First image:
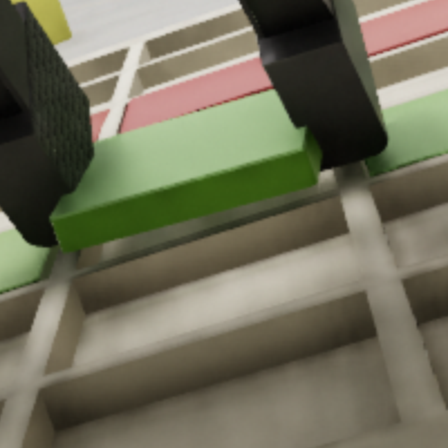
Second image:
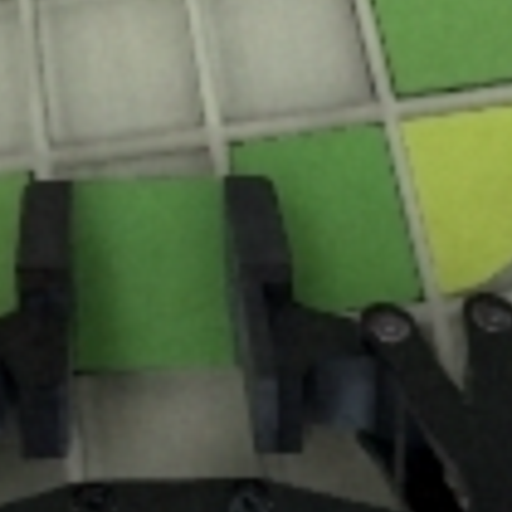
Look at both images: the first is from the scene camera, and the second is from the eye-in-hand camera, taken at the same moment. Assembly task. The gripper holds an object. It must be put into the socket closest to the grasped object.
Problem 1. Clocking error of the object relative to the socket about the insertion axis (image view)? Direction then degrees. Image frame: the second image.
CW 7 deg

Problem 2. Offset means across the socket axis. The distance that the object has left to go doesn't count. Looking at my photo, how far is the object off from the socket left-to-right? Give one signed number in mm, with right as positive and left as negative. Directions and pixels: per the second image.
+0.8 mm

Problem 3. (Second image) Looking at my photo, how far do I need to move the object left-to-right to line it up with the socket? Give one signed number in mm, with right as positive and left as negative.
-0.8 mm

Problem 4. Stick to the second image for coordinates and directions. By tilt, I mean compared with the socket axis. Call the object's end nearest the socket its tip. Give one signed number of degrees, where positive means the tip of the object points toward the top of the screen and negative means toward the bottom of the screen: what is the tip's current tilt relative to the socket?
3

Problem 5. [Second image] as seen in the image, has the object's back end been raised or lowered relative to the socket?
it's been lowered.

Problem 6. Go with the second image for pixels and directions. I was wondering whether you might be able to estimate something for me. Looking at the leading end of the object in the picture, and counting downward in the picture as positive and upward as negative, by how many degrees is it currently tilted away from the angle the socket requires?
-3°

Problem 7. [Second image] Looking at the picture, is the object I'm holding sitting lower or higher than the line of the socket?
lower
